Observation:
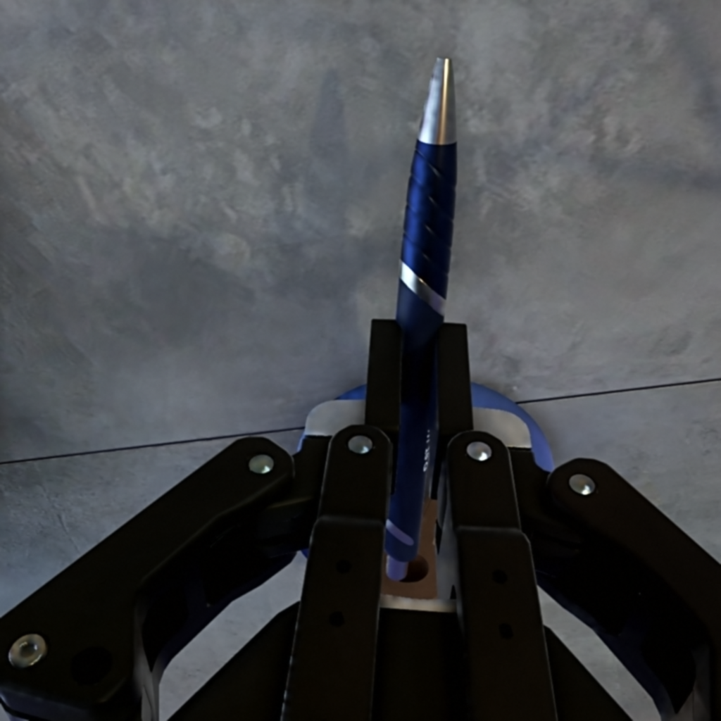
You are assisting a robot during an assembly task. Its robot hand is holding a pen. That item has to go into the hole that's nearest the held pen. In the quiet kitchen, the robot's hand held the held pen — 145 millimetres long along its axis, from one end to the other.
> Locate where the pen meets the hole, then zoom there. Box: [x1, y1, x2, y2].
[310, 470, 510, 670]
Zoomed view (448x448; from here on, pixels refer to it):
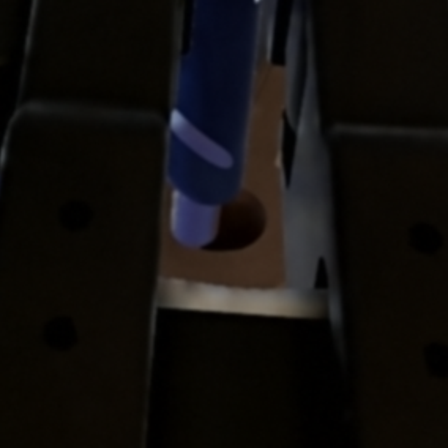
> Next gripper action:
Tilt the pen's rear end 3° right and 4° to the near side, pivoting on its leading end. Shift the pen 3.2 mm right and 9.8 mm to the far side. Then slide it straight in.
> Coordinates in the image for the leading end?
(193, 234)
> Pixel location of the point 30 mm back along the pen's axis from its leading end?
(209, 65)
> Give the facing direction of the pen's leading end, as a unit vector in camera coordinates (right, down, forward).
[-0.04, 0.84, 0.54]
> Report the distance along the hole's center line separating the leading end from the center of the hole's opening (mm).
8.2 mm
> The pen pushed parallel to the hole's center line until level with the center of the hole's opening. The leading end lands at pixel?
(187, 271)
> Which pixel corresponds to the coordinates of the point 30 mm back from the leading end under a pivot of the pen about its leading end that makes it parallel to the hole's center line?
(217, 81)
